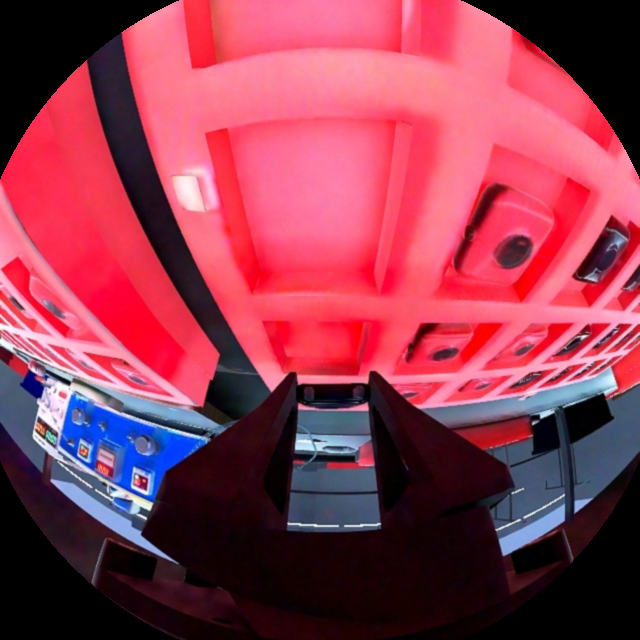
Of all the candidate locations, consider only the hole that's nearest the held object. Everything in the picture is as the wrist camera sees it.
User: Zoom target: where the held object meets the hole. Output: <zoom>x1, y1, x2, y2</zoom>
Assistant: <zoom>230, 240, 450, 460</zoom>
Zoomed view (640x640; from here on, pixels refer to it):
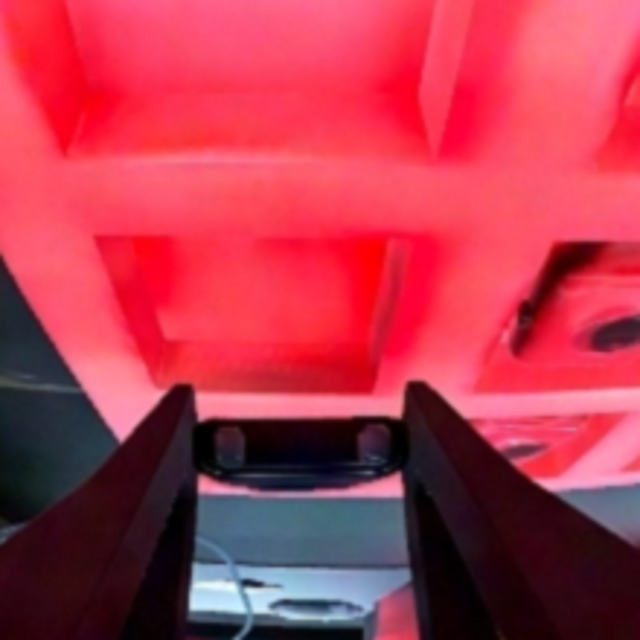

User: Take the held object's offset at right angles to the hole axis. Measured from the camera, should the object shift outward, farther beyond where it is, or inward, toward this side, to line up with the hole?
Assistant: Inward

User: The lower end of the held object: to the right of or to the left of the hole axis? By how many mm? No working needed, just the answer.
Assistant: 8.0 mm right

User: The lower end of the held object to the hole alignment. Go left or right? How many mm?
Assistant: 8.0 mm left

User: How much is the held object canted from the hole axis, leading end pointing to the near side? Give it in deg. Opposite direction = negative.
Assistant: 13

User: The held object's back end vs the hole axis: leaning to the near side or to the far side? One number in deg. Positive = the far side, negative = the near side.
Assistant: 13

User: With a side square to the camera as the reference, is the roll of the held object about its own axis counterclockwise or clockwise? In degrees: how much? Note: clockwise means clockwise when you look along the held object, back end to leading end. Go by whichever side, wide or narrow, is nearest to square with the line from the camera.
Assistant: 1° clockwise

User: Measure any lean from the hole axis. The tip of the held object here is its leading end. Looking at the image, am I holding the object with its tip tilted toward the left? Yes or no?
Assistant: Yes

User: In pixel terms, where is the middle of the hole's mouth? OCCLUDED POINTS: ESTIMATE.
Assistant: (257, 330)

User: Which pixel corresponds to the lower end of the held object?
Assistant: (298, 431)

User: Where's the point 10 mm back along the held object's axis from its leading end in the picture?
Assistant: (299, 487)

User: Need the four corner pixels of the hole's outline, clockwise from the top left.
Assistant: (89, 231), (415, 237), (373, 395), (154, 389)

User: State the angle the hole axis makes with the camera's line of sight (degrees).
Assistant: 63

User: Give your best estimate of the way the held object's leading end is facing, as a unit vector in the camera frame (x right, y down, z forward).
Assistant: [0.00, -0.92, 0.38]

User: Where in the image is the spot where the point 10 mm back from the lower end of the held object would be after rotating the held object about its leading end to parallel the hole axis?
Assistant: (297, 485)

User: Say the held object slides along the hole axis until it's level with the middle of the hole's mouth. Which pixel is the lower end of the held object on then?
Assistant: (300, 342)
